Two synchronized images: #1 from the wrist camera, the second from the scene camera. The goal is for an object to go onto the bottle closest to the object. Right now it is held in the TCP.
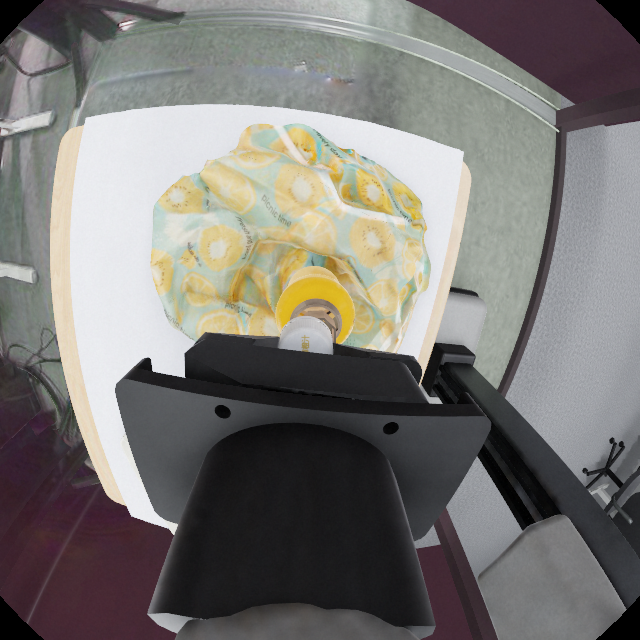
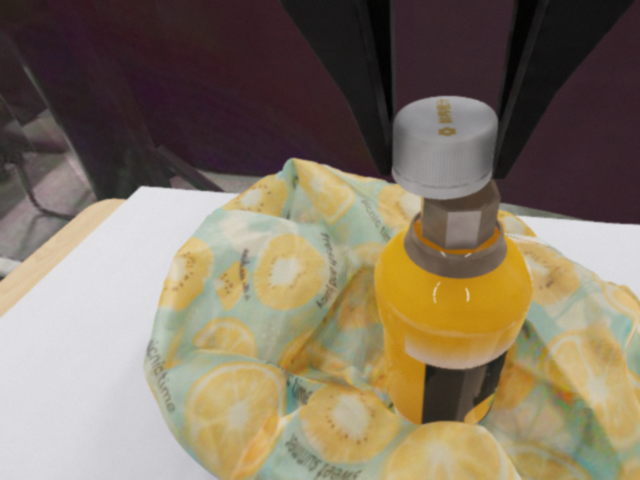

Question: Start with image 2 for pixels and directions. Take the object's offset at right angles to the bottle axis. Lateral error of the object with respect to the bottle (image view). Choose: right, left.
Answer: Left
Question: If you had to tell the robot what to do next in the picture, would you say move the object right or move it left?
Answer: I'd say move it right.
